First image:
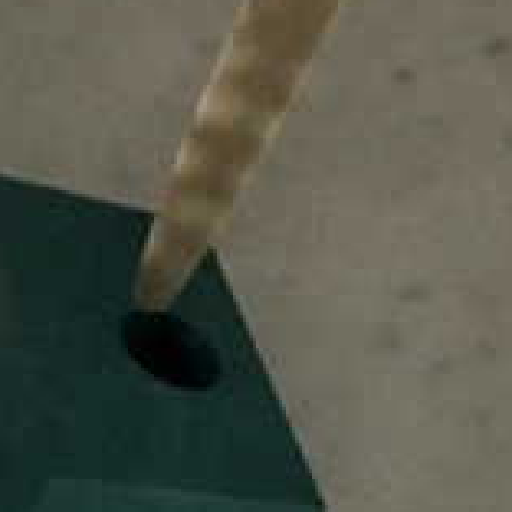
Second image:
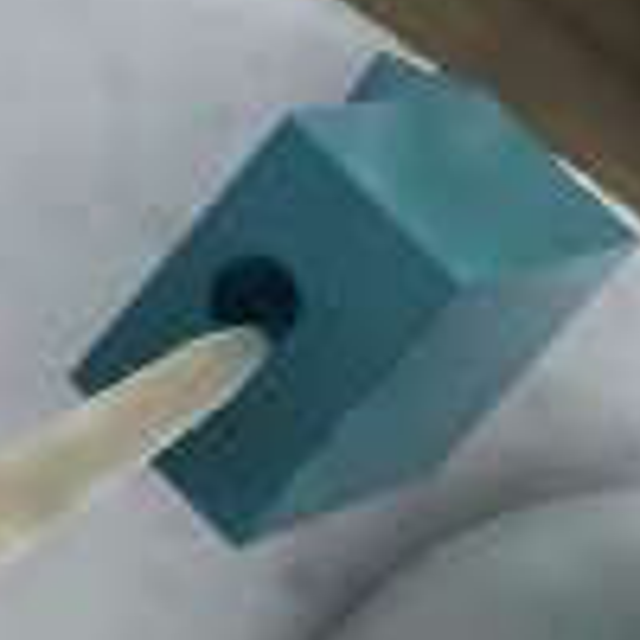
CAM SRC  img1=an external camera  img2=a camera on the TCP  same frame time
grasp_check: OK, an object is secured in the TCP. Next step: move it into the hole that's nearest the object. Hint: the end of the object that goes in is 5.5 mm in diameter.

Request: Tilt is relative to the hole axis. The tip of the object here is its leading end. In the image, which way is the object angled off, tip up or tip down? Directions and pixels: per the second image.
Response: Tip up
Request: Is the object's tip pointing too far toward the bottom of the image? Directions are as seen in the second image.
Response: No
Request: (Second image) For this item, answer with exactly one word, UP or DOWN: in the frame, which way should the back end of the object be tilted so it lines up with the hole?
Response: UP
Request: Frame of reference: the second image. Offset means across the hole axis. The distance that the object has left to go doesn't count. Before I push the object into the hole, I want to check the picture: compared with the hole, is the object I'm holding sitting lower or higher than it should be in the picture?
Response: lower
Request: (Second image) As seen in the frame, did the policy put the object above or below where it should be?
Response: Below
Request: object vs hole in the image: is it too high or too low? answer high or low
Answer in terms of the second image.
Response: low
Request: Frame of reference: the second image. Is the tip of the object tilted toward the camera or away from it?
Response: away
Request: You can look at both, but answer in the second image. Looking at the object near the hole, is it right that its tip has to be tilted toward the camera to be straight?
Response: Yes
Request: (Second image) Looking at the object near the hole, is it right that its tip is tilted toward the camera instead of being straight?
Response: No
